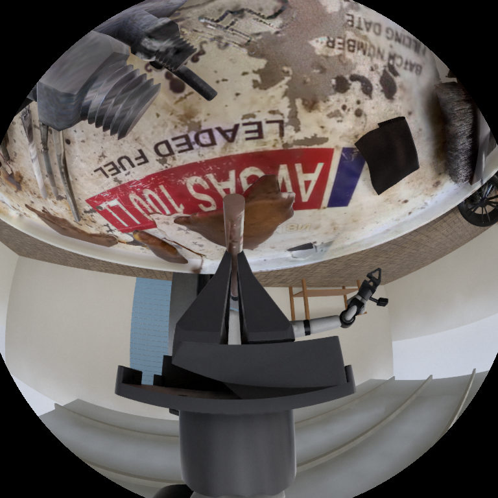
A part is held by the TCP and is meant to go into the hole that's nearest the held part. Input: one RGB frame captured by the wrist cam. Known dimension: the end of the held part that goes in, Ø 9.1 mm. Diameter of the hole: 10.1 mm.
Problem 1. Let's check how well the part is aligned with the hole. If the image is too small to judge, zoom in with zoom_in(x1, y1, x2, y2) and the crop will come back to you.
zoom_in(190, 250, 290, 350)
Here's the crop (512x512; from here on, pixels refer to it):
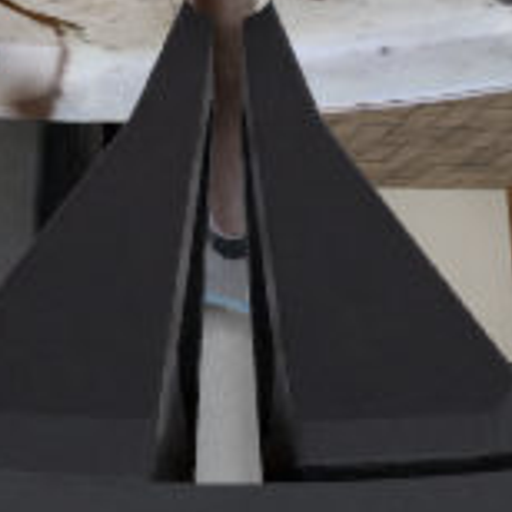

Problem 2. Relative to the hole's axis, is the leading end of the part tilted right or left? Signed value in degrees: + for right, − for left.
0

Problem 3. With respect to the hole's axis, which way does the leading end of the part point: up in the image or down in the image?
down

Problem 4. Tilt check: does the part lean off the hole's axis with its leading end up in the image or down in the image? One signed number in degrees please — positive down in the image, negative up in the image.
14

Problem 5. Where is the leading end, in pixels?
(232, 220)

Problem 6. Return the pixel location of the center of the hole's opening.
(234, 236)

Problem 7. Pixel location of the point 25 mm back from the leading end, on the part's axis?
(231, 154)

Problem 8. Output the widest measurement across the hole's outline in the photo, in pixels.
49

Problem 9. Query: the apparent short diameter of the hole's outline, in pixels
47

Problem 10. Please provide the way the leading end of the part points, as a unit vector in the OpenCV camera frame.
[-0.05, 0.65, 0.76]

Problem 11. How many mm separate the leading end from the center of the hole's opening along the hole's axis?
Hard to tell when looking along the axis: probably 0 to 17 mm. A side view would settle it.

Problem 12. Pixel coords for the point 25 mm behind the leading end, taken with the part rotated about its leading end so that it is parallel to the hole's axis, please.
(231, 188)

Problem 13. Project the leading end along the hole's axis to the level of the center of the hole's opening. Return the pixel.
(233, 234)
